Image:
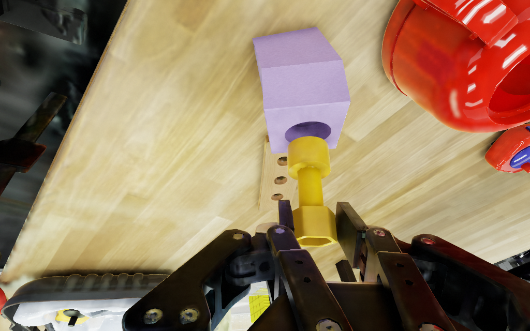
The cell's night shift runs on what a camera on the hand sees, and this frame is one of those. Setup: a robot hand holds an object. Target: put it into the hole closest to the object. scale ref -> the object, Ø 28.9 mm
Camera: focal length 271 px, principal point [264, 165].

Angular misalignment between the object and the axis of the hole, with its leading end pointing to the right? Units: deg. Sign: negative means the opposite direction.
3
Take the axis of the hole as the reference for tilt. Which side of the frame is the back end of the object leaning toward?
Left
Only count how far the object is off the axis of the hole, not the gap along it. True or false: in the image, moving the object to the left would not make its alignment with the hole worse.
False
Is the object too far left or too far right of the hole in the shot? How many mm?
Left, 1 mm
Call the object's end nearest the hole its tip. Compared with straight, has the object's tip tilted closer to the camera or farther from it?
Farther from the camera.
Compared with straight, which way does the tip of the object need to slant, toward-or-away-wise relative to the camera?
Toward the camera
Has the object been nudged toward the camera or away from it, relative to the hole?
Away from it
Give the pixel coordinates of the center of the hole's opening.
[307, 134]
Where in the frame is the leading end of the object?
[307, 147]
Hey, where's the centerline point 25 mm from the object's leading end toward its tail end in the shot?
[309, 179]
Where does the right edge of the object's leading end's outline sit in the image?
[328, 145]
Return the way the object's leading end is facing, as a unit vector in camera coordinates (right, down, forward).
[0.03, -0.87, 0.49]
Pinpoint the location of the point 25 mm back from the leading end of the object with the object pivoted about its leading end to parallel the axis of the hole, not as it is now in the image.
[311, 181]
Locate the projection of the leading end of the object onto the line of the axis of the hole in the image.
[308, 136]
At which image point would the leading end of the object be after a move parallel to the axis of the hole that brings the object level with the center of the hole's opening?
[307, 145]
